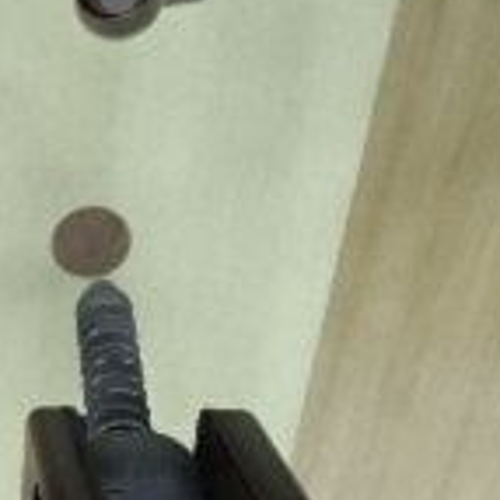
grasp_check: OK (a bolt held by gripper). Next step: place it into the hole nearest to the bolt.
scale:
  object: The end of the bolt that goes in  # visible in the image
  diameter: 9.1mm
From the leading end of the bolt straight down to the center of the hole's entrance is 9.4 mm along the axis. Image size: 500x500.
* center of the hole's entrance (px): (91, 242)
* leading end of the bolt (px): (101, 293)
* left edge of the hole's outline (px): (54, 250)
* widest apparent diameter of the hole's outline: 75 px
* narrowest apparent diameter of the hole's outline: 66 px
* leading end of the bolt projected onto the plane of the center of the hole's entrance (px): (96, 266)
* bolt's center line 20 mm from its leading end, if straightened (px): (114, 358)
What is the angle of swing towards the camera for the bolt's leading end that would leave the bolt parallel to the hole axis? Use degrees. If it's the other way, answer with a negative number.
-8
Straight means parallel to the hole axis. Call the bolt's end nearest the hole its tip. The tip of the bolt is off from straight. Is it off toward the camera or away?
toward
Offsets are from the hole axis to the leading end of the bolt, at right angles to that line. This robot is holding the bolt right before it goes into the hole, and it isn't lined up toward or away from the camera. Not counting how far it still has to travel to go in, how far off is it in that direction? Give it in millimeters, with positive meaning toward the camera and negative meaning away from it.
-4.5 mm
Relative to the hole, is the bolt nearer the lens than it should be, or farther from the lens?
Farther
